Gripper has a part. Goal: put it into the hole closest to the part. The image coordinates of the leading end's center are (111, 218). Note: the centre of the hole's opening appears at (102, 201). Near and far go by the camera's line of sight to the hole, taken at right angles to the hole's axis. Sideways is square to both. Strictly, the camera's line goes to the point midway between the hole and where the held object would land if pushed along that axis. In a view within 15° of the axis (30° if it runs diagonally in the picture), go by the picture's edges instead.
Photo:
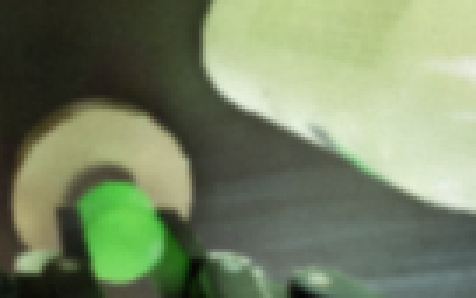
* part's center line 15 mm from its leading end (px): (120, 240)
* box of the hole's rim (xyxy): [62, 162, 142, 238]
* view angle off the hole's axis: 23°
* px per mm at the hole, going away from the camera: 2.8
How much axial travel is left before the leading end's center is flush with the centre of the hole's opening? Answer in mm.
Unclear from this far: about 3 to 23 mm. A closer look would help.
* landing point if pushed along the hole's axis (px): (105, 205)
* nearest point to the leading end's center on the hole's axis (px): (109, 214)
